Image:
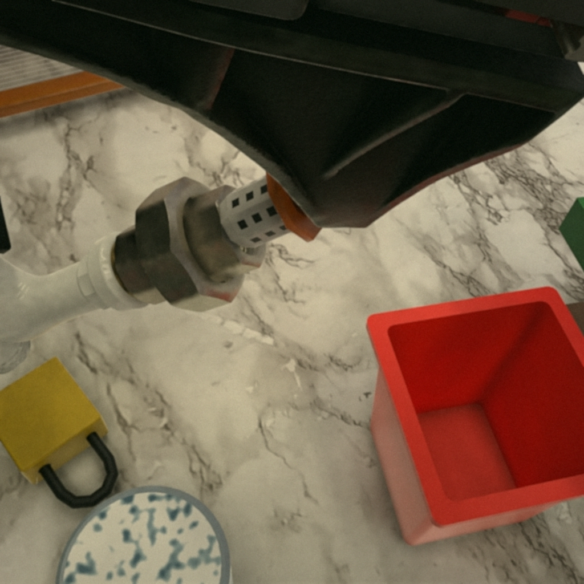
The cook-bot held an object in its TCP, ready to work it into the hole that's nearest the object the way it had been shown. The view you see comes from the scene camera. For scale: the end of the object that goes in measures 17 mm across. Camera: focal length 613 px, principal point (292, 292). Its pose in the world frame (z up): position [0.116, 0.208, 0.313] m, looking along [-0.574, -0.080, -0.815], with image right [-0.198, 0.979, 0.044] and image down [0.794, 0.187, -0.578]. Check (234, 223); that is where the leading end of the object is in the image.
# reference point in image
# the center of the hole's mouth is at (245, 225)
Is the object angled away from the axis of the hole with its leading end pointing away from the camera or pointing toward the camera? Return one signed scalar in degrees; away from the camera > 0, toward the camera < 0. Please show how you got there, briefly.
If it were straight, the object would be seen about 62° from end-on
It's seen about 60° from end-on
Its rear end leans 62 - 60 = 2° toward the camera, so its leading end points away from the camera
=> 2
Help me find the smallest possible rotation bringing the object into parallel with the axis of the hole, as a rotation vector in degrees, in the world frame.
[-3, 0, 0]
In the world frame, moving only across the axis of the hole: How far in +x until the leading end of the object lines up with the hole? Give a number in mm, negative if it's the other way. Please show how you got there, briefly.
Move down in the image ≈ 1.9 mm, along [0.59, 0.51, -0.63]
Move away from the camera ≈ 6.9 mm, along [-0.80, 0.22, -0.56]
x: 1.9 × 0.59 + 6.9 × -0.8 = -4.4 mm
=> -4.4
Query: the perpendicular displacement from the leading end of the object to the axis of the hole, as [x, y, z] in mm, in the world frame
[-4.4, 2.5, -5.1]
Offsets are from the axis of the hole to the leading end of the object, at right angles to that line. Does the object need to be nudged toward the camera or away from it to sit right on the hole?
Away from it
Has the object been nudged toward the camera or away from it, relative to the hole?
Toward it
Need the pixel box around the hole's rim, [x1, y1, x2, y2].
[227, 196, 261, 255]
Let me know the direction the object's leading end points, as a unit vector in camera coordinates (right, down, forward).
[-0.83, 0.31, 0.46]
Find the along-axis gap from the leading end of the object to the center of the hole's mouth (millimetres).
0.4 mm
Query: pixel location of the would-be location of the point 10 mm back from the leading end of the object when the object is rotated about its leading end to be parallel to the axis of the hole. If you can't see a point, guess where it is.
(262, 212)
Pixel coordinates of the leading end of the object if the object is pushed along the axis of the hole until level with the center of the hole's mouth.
(233, 223)
